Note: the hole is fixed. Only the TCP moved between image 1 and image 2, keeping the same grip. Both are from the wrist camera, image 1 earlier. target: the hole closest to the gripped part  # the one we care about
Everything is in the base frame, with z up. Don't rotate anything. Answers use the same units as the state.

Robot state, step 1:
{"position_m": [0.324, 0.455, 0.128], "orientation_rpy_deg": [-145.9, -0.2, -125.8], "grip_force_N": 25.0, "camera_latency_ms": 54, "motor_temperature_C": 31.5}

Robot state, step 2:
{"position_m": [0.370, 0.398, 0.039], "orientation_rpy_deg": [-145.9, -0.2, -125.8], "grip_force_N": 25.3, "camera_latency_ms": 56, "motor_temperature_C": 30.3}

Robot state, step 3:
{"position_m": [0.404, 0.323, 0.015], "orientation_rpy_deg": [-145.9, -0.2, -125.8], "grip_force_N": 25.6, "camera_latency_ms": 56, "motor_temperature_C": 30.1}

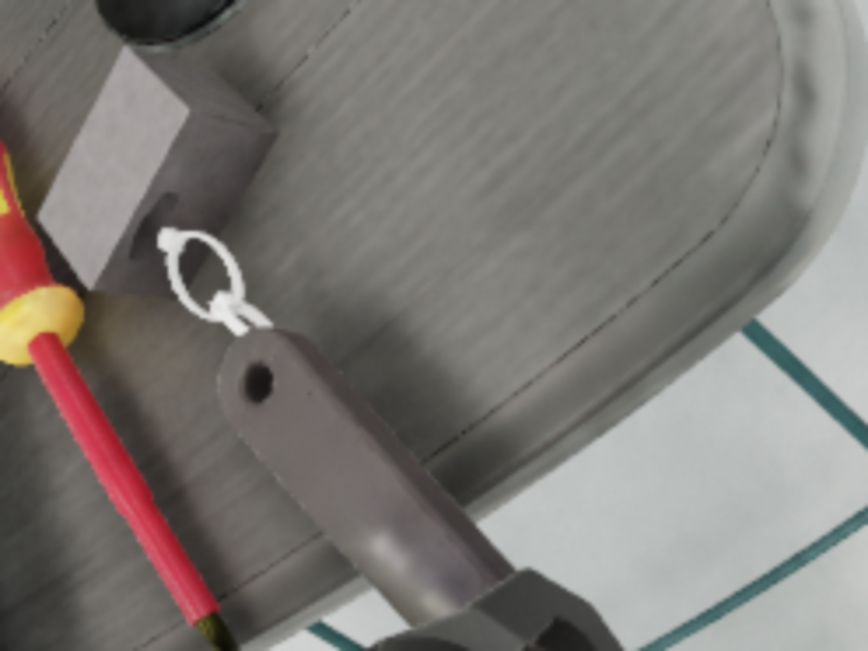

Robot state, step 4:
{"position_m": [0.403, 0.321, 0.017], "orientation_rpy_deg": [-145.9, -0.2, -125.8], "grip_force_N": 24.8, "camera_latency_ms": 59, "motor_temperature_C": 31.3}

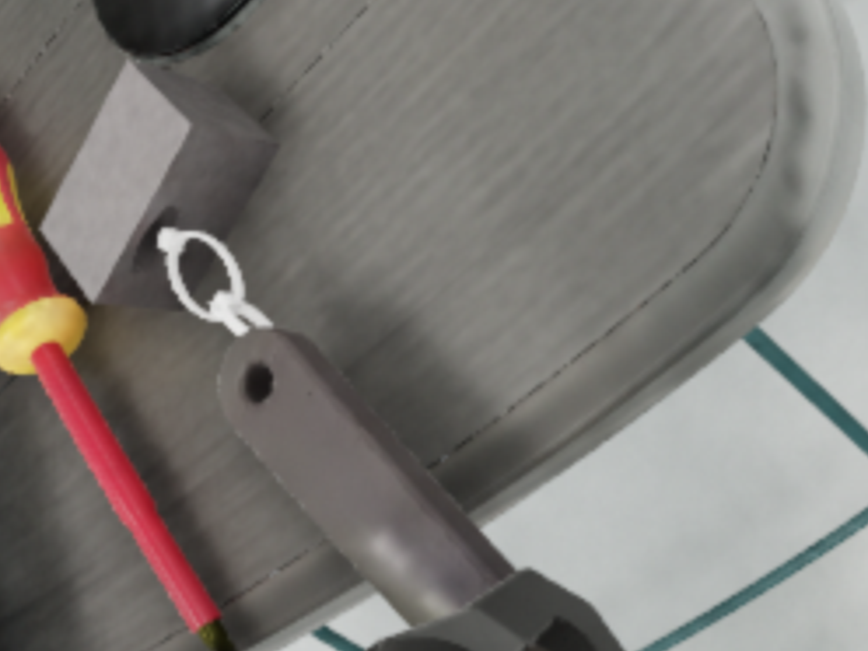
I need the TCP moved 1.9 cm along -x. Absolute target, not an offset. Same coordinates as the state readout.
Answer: [0.384, 0.321, 0.017]
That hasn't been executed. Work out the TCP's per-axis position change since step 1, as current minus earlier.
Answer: [0.079, -0.134, -0.111]
